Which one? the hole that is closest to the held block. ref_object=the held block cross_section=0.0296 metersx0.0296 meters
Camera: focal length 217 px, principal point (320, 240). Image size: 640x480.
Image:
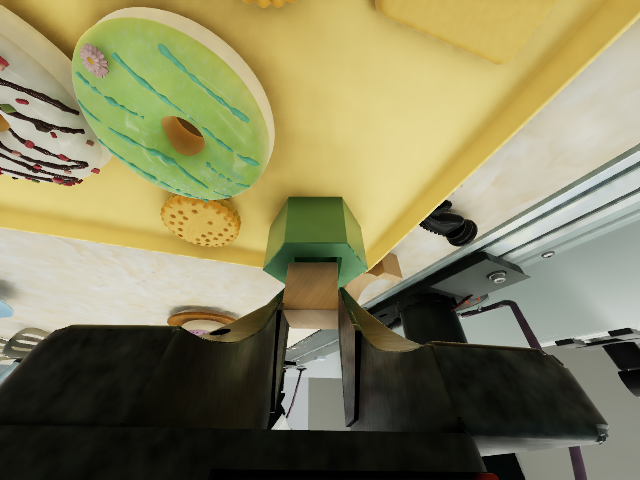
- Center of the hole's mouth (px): (315, 270)
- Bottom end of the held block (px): (314, 275)
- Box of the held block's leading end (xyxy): [288, 261, 337, 286]
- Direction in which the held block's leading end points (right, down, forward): [0.04, -0.75, 0.65]
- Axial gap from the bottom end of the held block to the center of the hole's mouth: 3 mm
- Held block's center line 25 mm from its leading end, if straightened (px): (314, 313)
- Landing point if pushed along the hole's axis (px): (314, 270)

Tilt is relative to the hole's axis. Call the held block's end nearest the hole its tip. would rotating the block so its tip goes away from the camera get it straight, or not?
no

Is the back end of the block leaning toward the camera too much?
Yes

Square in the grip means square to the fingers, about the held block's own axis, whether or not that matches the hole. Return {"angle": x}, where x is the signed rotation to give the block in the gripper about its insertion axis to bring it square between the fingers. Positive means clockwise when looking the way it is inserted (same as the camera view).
{"angle": 5.1}

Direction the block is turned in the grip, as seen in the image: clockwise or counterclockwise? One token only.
counterclockwise

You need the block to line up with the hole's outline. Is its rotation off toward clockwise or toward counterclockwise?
It's off toward counterclockwise.

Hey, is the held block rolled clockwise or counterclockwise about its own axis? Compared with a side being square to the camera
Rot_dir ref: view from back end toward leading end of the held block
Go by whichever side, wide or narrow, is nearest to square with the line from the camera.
Counterclockwise
